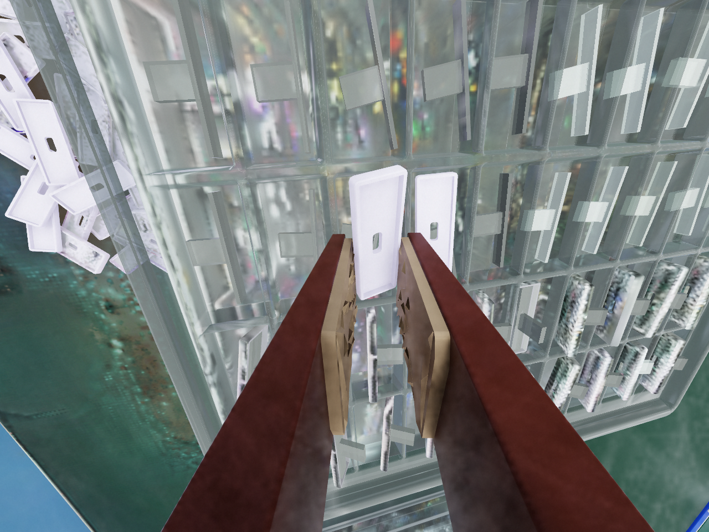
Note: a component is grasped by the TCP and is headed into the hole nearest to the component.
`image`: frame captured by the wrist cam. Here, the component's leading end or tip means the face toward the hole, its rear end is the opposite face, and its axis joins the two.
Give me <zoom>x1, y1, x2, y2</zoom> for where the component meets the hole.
<zoom>150, 50, 490, 390</zoom>
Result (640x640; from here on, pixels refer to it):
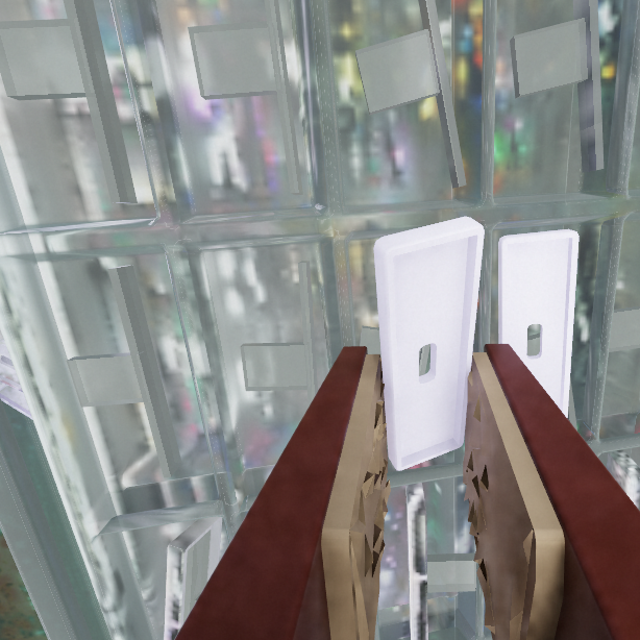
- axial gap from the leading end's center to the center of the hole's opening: 13.2 mm
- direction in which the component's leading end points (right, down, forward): [-0.41, -0.62, 0.67]
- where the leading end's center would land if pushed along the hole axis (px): (398, 336)
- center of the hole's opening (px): (419, 361)

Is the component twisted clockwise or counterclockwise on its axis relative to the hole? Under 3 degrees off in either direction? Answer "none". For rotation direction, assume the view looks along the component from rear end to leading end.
counterclockwise

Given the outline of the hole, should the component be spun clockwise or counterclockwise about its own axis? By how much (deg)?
clockwise, 7 degrees

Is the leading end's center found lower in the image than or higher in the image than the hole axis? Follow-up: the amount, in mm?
higher, 4.3 mm
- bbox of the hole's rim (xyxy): [344, 222, 482, 480]
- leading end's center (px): (421, 357)

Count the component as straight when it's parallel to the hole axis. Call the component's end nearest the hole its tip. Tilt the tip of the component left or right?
Right

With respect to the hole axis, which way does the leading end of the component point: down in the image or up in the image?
up

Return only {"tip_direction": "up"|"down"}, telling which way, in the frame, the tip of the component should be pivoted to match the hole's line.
{"tip_direction": "down"}
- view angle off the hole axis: 22 degrees
